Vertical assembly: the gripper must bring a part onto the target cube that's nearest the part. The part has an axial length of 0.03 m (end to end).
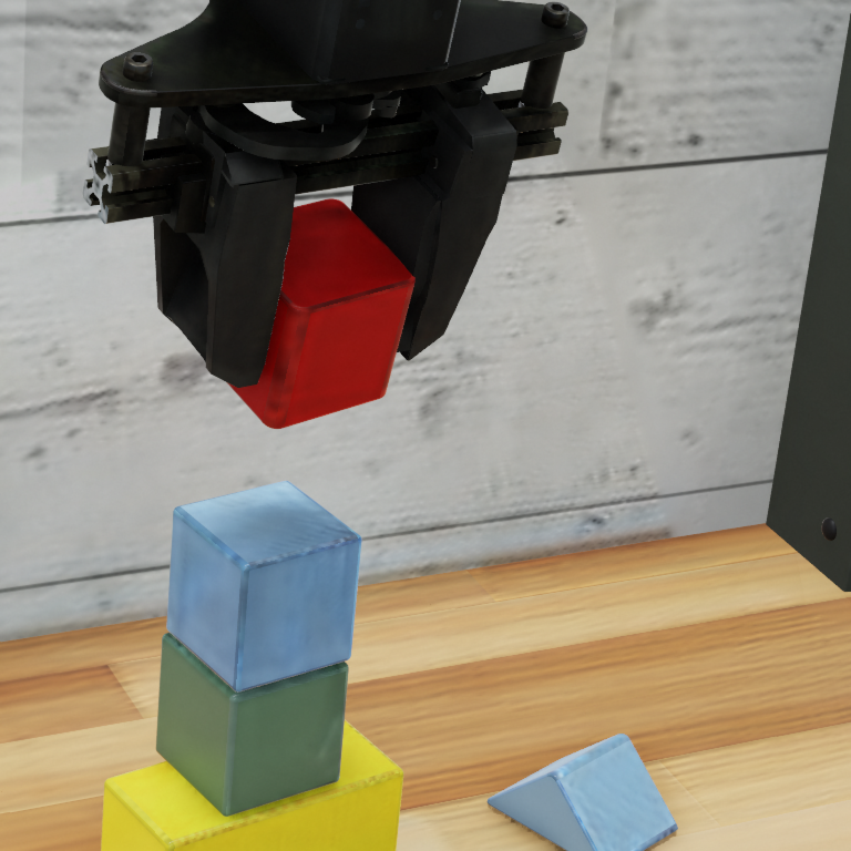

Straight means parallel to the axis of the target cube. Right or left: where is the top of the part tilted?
right
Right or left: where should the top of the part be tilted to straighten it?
left
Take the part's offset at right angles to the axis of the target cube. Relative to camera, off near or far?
Near
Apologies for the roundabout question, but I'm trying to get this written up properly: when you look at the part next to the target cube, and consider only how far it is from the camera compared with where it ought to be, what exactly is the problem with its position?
It's too close to the camera
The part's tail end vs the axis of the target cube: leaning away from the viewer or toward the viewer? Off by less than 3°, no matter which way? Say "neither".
Toward
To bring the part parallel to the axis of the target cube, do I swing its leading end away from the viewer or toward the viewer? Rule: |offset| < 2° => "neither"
Toward
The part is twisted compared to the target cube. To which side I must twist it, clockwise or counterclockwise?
Clockwise
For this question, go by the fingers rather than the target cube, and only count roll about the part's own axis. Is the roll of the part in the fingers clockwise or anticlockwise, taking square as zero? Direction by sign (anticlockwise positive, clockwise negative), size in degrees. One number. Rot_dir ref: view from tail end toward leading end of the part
6
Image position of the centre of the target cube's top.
(267, 520)
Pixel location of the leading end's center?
(290, 371)
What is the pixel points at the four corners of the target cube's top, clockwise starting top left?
(170, 505), (289, 476), (365, 535), (244, 567)
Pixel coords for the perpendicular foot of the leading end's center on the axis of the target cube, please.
(279, 361)
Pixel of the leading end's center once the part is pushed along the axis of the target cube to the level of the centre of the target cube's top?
(278, 531)
